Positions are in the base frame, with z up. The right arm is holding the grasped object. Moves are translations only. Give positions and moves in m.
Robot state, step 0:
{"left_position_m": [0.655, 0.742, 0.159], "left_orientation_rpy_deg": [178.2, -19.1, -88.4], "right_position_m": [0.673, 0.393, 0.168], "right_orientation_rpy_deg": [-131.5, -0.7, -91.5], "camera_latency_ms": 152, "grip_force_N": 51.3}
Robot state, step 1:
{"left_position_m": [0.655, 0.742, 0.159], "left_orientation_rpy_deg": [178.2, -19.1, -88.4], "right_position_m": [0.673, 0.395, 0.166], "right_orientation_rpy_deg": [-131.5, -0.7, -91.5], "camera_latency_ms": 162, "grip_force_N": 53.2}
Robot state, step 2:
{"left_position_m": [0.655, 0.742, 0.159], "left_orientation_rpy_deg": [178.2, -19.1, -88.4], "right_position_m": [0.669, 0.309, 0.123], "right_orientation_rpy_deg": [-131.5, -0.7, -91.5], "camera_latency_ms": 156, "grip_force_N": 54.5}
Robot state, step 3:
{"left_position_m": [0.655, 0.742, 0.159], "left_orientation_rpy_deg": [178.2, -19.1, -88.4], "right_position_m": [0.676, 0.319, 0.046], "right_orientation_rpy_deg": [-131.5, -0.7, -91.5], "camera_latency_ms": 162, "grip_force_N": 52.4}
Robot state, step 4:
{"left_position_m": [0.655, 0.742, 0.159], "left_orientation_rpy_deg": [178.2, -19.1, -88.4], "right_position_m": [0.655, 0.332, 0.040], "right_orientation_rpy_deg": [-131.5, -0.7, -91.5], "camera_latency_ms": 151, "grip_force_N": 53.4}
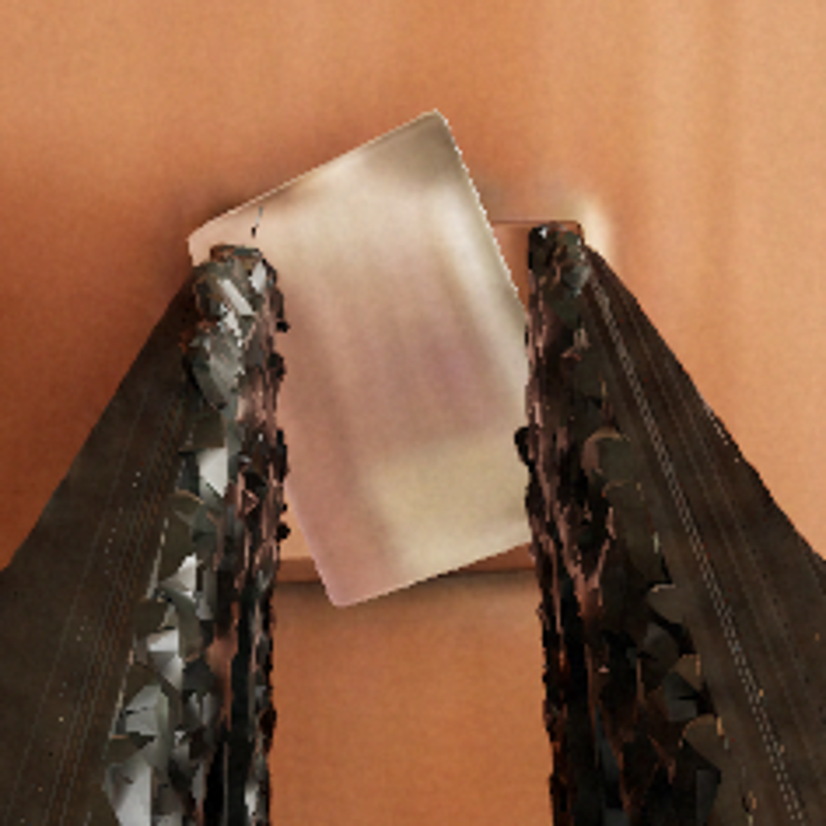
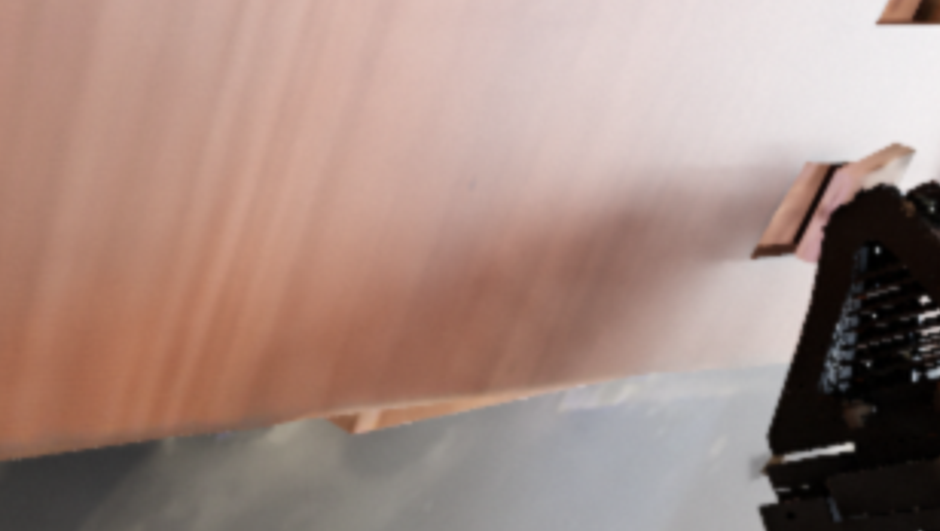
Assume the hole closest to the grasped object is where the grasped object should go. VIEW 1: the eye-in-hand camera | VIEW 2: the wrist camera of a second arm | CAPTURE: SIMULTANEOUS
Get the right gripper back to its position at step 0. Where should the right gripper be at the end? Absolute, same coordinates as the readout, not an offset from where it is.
[0.673, 0.393, 0.168]
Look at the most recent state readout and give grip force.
53.4 N
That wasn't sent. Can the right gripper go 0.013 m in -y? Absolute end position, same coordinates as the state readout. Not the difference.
[0.655, 0.319, 0.040]
